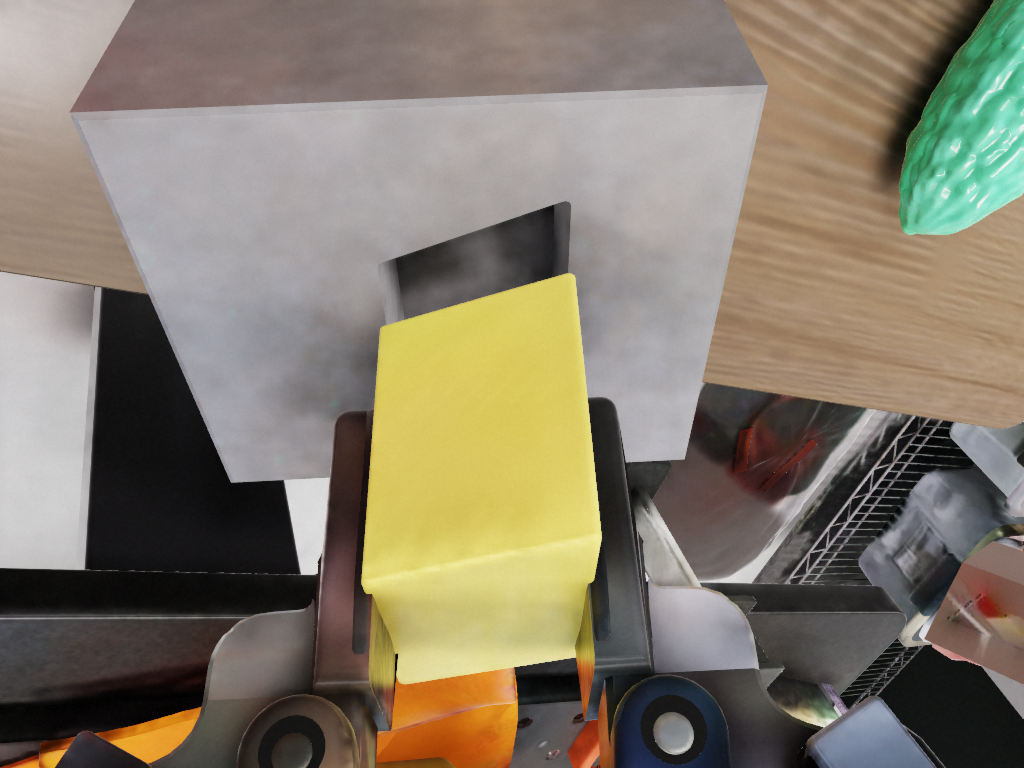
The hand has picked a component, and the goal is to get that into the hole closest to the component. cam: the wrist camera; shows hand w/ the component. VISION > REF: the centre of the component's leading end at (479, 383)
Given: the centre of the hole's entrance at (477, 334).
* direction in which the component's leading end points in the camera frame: [-0.05, -0.81, 0.58]
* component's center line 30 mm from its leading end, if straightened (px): (486, 554)
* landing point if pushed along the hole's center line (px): (477, 336)
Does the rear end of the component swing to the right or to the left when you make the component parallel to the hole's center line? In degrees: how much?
0°
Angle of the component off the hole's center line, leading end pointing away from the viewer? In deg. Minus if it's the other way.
-7
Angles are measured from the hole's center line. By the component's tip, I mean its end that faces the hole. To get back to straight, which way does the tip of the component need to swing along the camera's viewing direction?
Away from the camera
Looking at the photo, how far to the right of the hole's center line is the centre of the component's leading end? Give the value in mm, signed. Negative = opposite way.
0
